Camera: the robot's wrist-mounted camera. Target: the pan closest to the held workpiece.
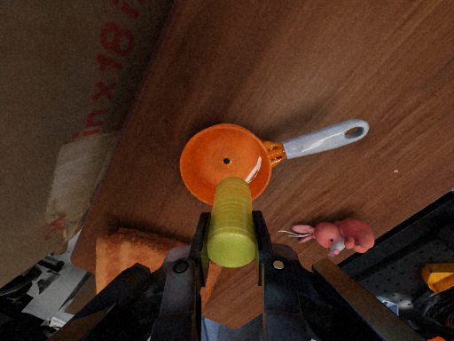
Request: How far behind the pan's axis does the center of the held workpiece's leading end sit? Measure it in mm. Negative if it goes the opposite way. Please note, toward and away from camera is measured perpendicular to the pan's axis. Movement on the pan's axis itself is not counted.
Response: +3
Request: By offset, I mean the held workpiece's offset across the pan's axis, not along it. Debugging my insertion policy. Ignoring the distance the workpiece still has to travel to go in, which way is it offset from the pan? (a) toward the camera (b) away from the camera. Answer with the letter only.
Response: b
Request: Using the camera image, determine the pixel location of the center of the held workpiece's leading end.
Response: (233, 191)
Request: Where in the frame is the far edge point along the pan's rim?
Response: (223, 205)
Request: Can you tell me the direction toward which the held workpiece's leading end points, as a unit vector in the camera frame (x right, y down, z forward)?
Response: [0.05, -0.47, 0.88]
